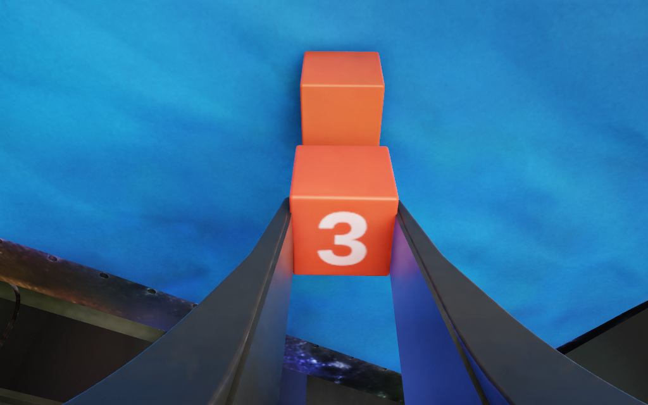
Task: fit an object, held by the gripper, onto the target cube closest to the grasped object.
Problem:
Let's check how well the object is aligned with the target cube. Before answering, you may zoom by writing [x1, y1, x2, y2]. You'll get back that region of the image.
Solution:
[260, 80, 500, 320]
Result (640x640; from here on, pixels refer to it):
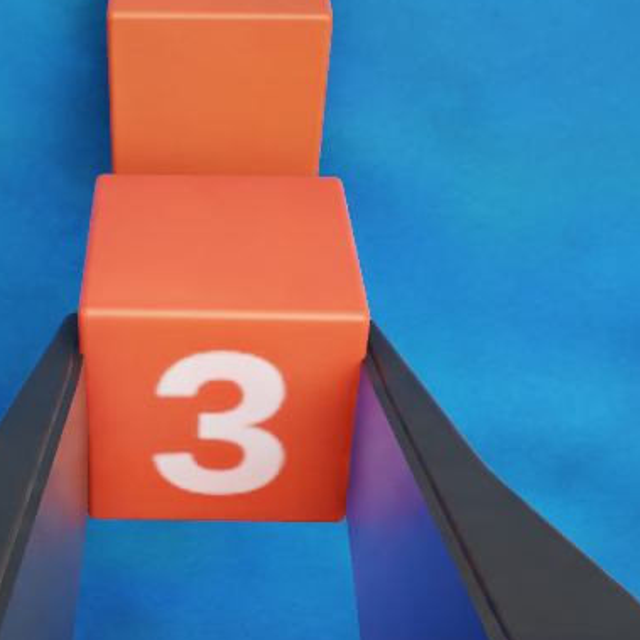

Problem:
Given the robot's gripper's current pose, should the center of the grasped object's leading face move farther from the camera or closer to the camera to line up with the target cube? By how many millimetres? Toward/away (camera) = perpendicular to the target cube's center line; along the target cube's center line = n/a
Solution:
closer, 9.2 mm

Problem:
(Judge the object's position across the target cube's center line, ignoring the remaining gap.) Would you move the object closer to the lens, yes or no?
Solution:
Yes

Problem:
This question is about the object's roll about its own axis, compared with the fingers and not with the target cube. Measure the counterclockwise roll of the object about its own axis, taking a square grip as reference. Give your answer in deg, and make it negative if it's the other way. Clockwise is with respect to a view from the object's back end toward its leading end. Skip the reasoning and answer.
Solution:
0.1

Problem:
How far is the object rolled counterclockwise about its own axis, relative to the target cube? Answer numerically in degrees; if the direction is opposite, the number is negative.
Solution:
-0.2

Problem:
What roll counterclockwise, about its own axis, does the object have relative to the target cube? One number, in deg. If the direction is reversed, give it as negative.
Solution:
-0.2

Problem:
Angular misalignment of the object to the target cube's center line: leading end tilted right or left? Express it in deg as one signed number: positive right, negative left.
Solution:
-0.5

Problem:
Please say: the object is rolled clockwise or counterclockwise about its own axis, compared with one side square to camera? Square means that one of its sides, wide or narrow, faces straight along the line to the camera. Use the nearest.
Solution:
clockwise

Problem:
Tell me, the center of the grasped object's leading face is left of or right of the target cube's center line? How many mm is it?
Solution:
left, 0.5 mm

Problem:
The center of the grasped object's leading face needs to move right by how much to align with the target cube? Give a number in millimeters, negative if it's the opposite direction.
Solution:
0.5

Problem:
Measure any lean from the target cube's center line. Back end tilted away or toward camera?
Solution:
toward
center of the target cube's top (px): (216, 113)
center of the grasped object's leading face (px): (215, 275)
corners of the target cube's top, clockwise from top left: (104, 12), (335, 14), (316, 203), (112, 201)
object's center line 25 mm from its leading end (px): (219, 398)
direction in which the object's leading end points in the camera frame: [0.01, -0.58, 0.81]
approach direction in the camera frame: [0.02, -0.66, 0.76]
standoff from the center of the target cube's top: 24.5 mm
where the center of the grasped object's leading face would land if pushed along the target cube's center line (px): (214, 169)
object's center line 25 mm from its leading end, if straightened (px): (217, 413)
